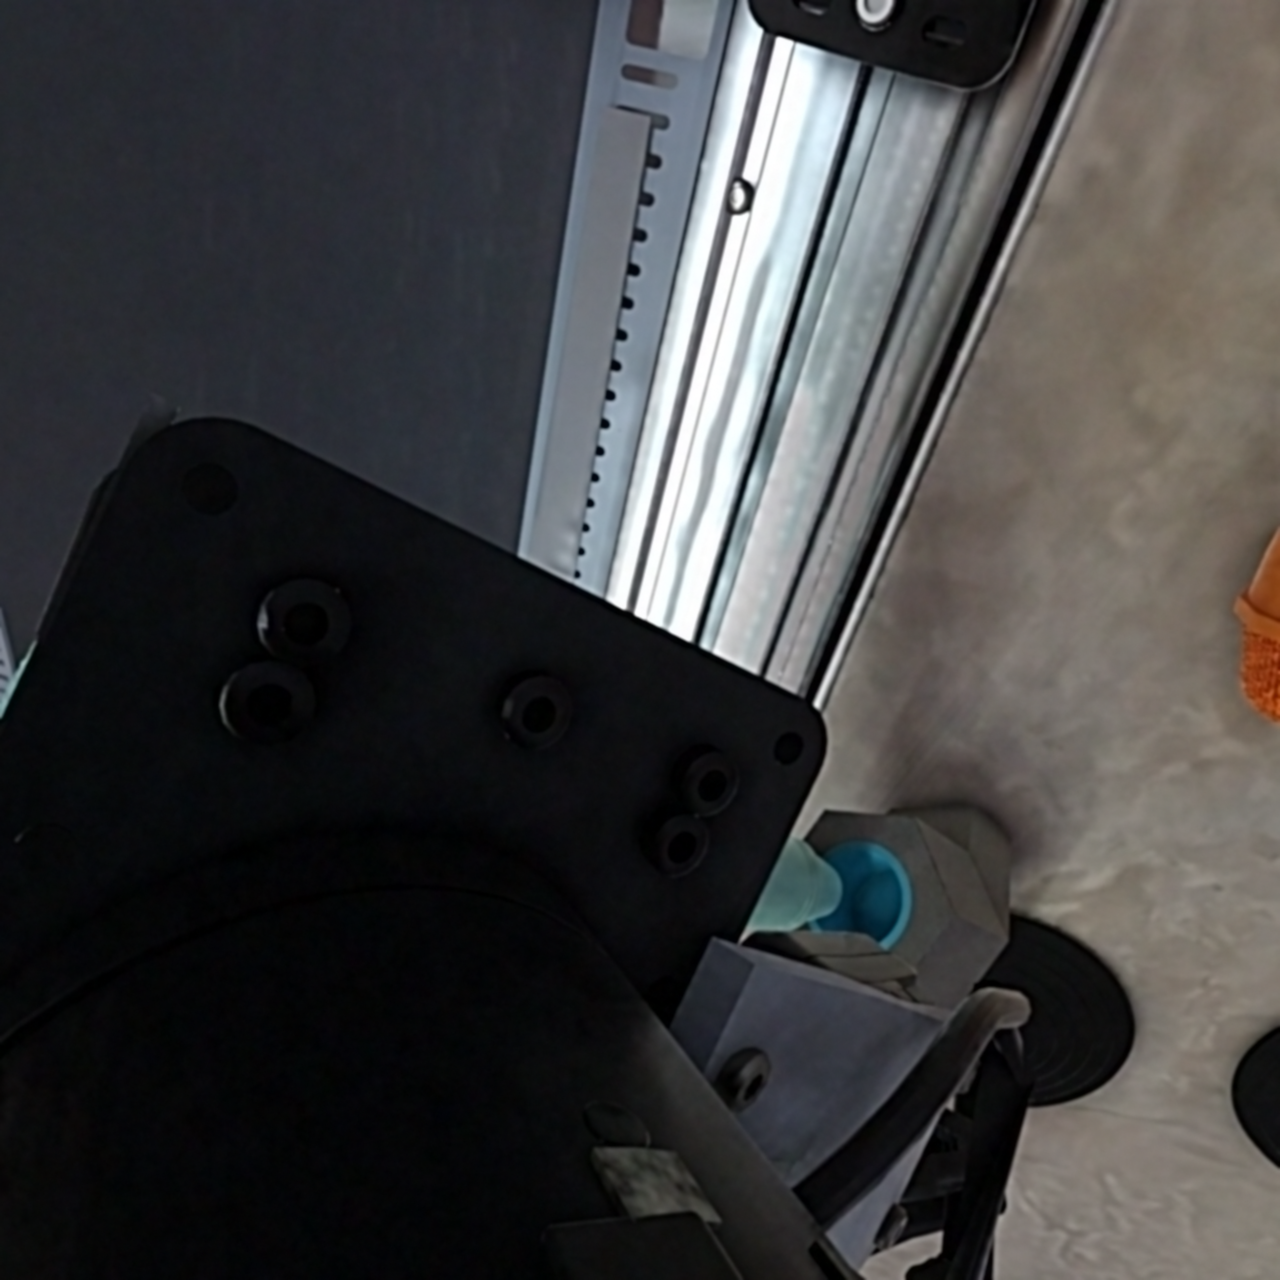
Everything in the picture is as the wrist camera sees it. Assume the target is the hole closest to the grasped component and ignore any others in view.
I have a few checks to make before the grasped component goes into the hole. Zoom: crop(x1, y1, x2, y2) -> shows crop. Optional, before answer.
crop(680, 750, 960, 1030)
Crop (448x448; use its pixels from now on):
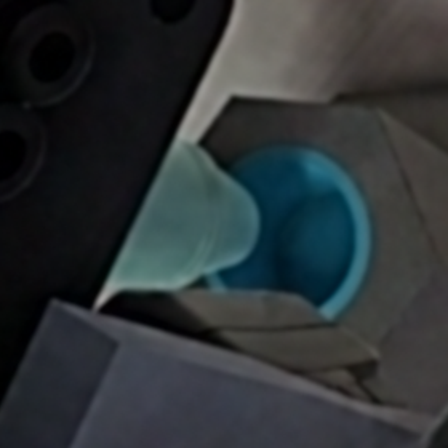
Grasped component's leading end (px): (224, 223)
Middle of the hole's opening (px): (280, 237)
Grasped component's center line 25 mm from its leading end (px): (164, 211)
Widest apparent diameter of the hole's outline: 160 px
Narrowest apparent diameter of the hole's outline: 145 px
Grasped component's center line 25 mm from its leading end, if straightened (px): (165, 198)
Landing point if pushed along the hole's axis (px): (226, 224)
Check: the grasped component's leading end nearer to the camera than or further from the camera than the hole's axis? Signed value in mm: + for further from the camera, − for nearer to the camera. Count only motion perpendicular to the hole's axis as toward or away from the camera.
+12.2
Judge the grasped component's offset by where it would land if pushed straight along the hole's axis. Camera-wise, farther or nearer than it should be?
Farther
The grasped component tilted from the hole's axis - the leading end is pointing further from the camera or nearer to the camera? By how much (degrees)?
Further, 2 degrees
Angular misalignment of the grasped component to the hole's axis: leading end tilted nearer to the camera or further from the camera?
Further
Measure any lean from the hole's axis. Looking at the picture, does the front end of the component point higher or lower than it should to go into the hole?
higher
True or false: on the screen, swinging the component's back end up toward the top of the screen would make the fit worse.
False
